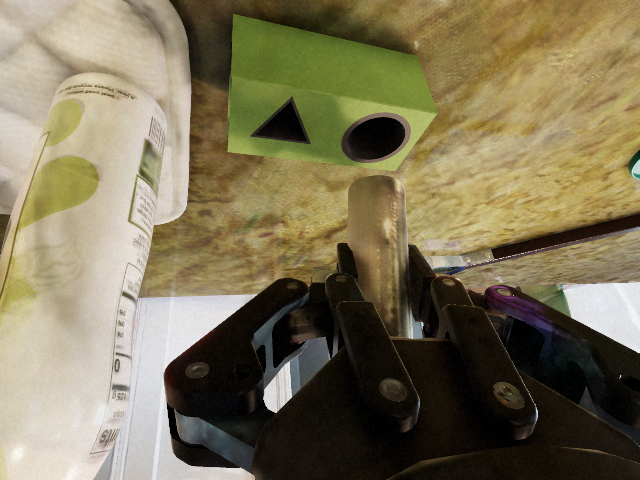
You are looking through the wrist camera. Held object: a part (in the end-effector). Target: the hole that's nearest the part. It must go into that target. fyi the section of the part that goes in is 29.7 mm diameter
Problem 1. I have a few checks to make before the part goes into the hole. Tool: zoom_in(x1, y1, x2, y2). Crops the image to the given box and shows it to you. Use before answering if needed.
zoom_in(140, 10, 500, 370)
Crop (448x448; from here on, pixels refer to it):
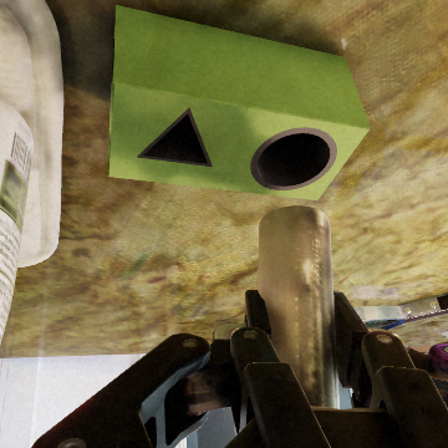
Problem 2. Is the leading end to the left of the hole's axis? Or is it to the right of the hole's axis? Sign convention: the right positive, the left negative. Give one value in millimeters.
-5.5
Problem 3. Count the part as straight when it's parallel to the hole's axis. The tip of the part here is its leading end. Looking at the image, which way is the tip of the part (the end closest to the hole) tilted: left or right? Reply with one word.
right
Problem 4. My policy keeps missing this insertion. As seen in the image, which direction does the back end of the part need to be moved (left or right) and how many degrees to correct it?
Right, 9 degrees
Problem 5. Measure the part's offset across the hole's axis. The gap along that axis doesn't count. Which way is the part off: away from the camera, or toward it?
away
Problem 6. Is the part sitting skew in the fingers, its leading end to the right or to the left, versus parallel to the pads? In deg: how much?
Right, 1°
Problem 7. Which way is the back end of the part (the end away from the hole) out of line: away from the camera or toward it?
Away from the camera
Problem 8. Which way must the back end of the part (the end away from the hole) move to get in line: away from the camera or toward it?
Toward it
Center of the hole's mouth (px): (293,161)
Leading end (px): (293,223)
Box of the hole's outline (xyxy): [257, 133, 330, 186]
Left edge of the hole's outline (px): (257,171)
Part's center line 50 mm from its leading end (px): (296,337)
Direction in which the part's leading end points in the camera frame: [0.04, -0.93, 0.37]
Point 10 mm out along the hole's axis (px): (297,179)
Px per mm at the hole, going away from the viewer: 1.6
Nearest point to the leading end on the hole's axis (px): (303,204)
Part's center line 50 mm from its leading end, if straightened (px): (317,333)
